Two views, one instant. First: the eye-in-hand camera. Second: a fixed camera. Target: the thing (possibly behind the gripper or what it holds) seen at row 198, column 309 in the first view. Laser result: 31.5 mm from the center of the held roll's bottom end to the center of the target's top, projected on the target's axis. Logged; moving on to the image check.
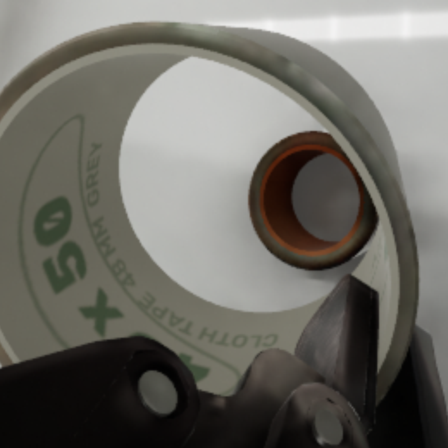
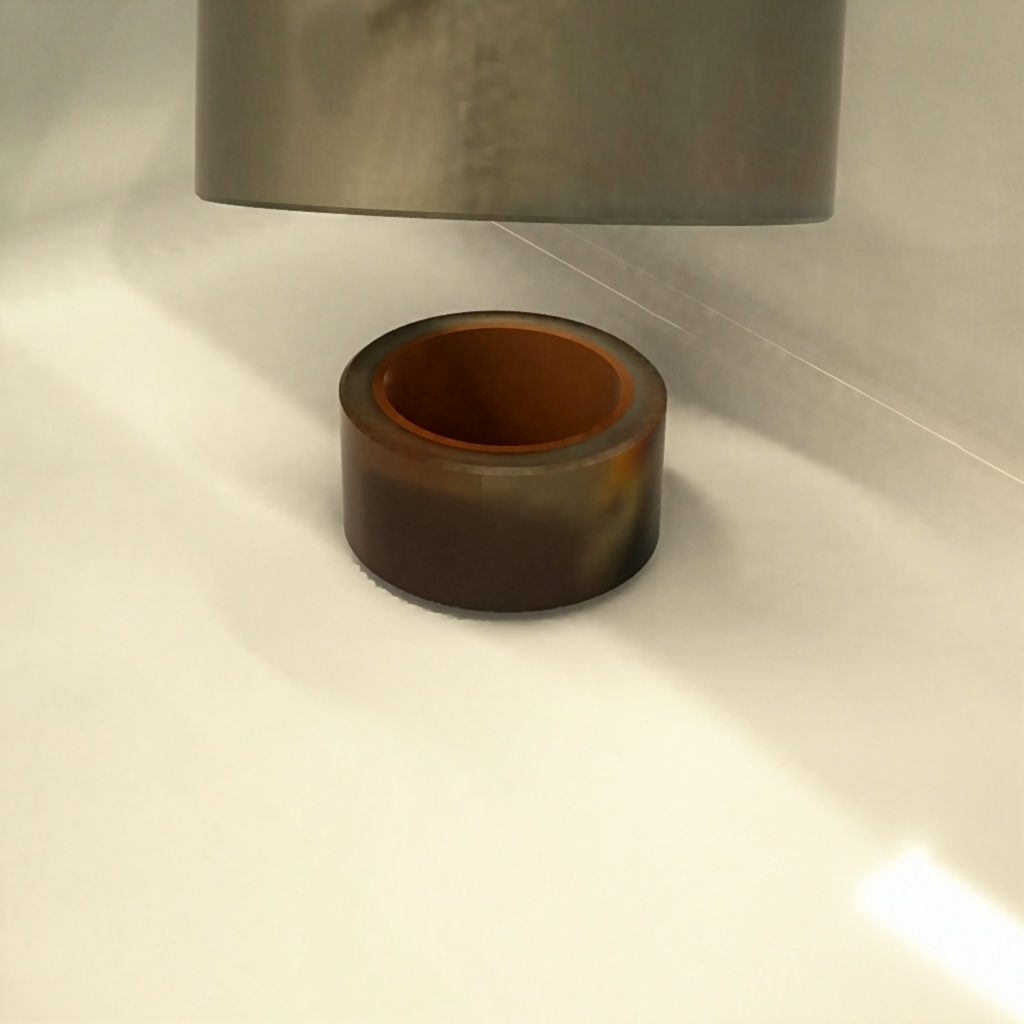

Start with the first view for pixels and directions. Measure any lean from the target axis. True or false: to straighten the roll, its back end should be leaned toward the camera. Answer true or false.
false

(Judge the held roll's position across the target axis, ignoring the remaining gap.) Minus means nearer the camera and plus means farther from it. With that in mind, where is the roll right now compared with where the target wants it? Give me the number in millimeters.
+5.7 mm

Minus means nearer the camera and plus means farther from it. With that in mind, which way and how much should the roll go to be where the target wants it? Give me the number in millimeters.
-5.7 mm

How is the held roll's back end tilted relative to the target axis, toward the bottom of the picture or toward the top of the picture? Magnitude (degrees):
Down, 19°

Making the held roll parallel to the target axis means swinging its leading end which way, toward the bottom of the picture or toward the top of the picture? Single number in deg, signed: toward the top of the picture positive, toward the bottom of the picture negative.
-19

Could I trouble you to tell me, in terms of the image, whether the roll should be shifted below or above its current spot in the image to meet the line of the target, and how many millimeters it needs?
Below, 4.9 mm

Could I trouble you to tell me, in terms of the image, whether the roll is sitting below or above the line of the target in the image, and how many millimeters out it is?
Above, 4.9 mm
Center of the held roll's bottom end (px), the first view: (247, 186)
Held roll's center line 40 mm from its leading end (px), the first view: (192, 254)
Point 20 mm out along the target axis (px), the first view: (284, 201)
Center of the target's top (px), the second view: (501, 384)
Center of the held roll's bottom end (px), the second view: (515, 207)
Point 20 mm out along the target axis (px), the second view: (503, 260)
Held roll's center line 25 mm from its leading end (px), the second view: (522, 17)
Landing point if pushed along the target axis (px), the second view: (512, 410)
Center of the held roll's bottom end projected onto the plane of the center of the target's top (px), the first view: (293, 185)

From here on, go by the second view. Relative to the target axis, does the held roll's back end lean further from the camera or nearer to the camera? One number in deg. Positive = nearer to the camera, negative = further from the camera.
-23
